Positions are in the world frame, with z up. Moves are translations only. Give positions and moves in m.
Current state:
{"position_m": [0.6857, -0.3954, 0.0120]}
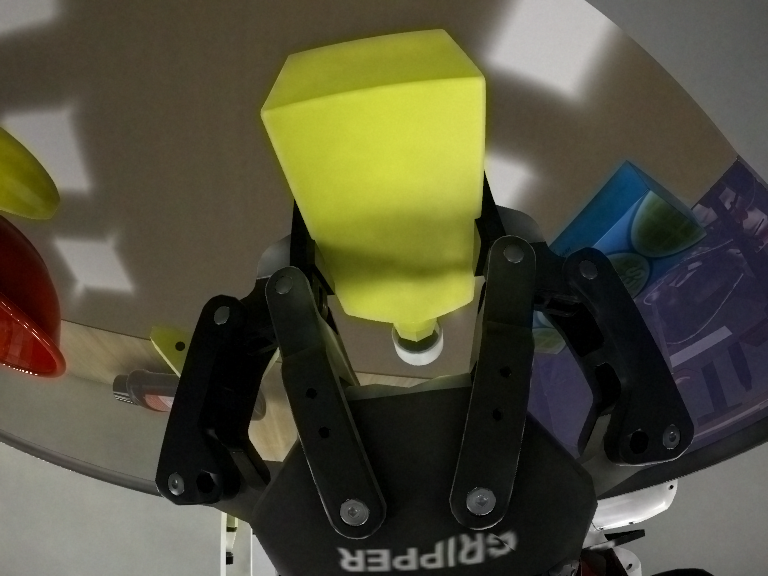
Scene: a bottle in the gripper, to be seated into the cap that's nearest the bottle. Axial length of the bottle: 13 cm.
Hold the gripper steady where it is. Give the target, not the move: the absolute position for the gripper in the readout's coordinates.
[0.6857, -0.3954, 0.0120]
